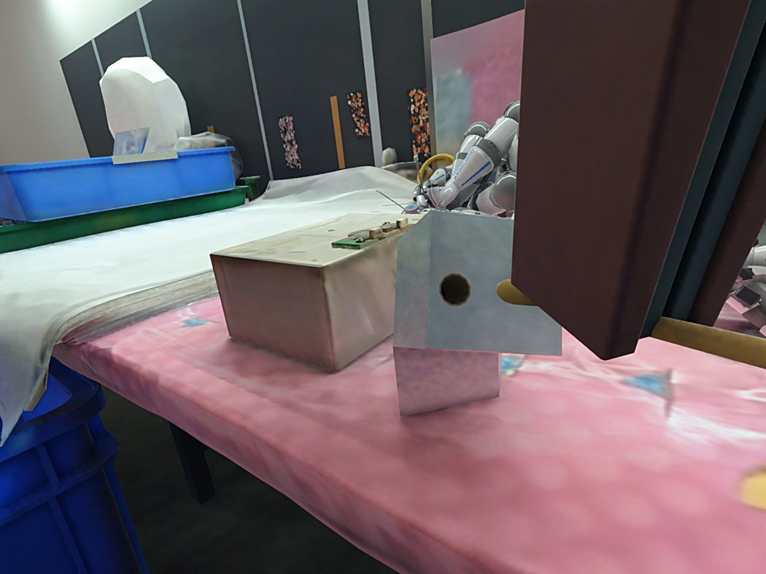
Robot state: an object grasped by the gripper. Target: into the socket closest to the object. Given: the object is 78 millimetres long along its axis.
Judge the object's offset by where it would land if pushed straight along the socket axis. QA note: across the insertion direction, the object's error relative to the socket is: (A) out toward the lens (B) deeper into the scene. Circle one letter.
A
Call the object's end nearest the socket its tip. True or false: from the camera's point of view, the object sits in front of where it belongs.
True
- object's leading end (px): (500, 288)
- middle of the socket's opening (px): (455, 289)
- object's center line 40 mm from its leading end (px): (685, 334)
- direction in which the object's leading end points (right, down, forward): [-0.25, -0.12, 0.96]
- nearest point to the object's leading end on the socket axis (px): (515, 271)
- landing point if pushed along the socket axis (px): (443, 302)
